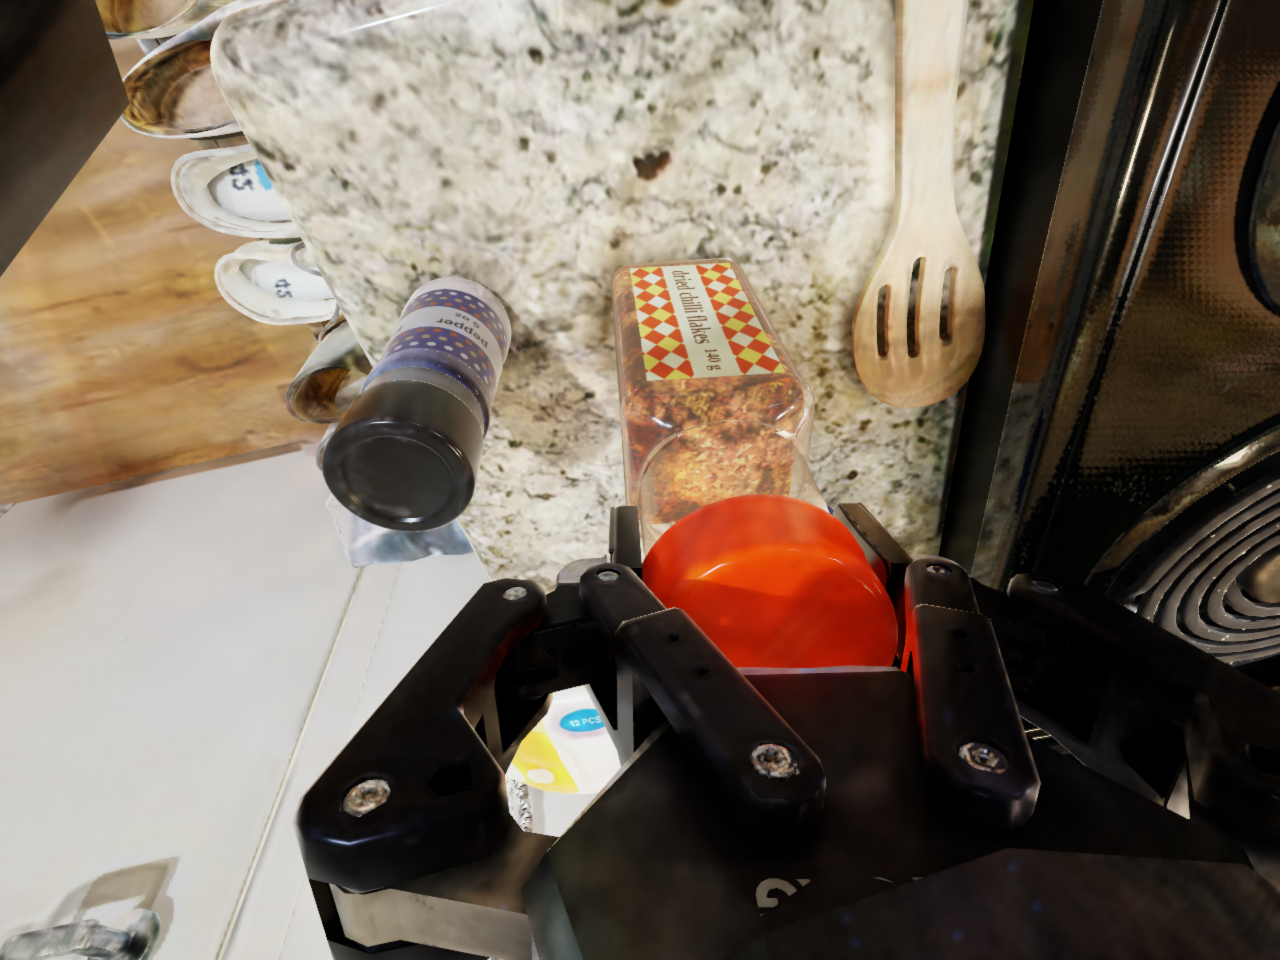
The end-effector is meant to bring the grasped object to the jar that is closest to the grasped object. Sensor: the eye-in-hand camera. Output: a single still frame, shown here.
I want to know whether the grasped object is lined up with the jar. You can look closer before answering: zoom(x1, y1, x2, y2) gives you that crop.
zoom(560, 400, 930, 770)
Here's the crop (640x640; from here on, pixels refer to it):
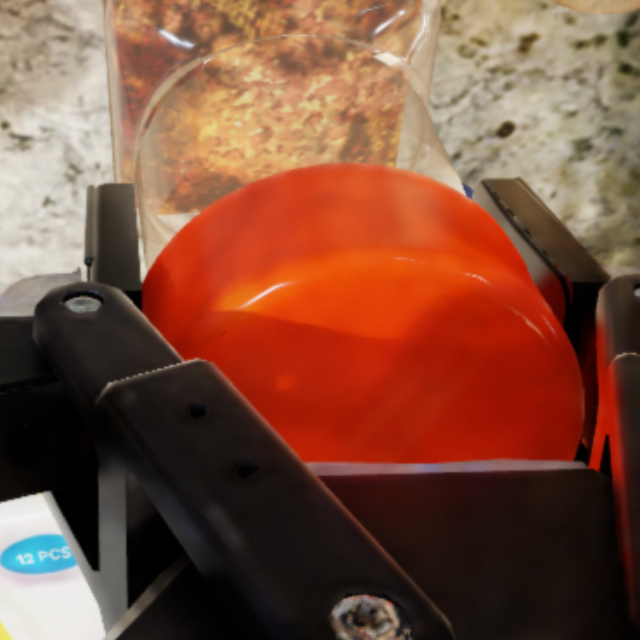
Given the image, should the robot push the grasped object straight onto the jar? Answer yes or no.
No. Swing the grasped object's tail end 14.1° farther from the camera, pivoting on its leading end. Move the grasped object 1 mm right. Then slide it straight on.
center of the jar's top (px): (308, 250)
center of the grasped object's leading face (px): (328, 339)
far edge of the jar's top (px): (336, 349)
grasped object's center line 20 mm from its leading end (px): (358, 436)
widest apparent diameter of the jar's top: 329 px
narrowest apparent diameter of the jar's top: 225 px
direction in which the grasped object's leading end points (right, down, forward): [-0.02, -0.43, 0.90]
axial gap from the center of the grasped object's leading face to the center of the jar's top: 18 mm
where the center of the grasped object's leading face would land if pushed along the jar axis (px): (303, 251)
